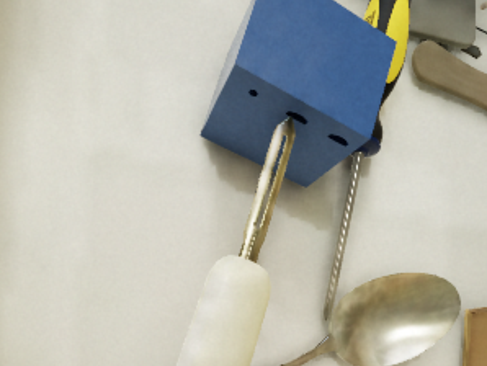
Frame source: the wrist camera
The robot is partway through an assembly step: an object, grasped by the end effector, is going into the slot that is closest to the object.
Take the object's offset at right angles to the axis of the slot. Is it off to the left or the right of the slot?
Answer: left
